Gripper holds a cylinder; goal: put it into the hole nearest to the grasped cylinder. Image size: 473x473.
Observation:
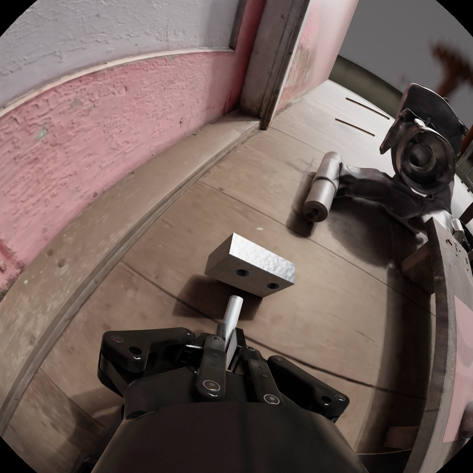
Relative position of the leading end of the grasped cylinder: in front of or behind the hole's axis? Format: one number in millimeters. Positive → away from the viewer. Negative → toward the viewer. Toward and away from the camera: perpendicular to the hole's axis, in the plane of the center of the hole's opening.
-0.1
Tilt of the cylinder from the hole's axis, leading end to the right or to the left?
right
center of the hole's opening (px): [242, 273]
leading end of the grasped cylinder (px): [236, 298]
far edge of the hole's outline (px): [241, 276]
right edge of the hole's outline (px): [249, 274]
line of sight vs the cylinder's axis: 69°
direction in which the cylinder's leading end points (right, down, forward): [0.25, -0.76, 0.60]
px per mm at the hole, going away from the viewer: 0.5
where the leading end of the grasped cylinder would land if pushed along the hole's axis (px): [240, 272]
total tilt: 6°
